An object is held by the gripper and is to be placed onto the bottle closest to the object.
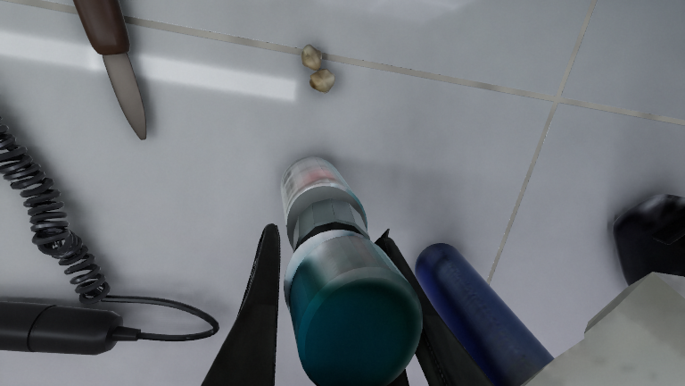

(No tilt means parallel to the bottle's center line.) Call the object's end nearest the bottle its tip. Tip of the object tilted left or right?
Left
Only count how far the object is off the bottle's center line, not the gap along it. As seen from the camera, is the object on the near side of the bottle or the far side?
far
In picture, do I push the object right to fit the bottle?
Yes
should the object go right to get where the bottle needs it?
yes
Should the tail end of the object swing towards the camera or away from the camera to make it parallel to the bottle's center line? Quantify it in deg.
Away, 2°
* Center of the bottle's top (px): (333, 255)
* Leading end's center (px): (337, 289)
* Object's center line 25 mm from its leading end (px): (357, 347)
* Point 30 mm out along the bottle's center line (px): (344, 309)
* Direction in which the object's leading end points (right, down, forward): [-0.22, -0.30, 0.93]
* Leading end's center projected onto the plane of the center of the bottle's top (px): (332, 257)
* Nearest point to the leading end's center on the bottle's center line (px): (339, 287)
